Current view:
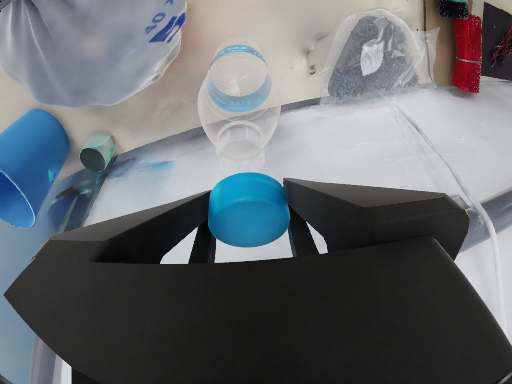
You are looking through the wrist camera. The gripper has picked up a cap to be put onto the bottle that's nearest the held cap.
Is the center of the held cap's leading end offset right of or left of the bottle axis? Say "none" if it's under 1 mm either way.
right
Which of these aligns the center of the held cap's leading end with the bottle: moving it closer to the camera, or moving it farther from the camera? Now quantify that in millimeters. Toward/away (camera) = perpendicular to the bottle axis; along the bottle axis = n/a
farther, 2.9 mm
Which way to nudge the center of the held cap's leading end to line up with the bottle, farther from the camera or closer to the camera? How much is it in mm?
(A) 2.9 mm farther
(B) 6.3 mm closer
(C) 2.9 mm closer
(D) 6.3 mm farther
A
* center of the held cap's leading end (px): (247, 200)
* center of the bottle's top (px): (241, 158)
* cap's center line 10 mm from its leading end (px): (249, 219)
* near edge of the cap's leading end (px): (246, 171)
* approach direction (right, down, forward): [-0.07, -0.71, 0.70]
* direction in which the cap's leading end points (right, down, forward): [-0.07, -0.71, 0.71]
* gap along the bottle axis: 33.7 mm
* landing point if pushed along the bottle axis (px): (245, 153)
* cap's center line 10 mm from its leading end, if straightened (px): (249, 219)
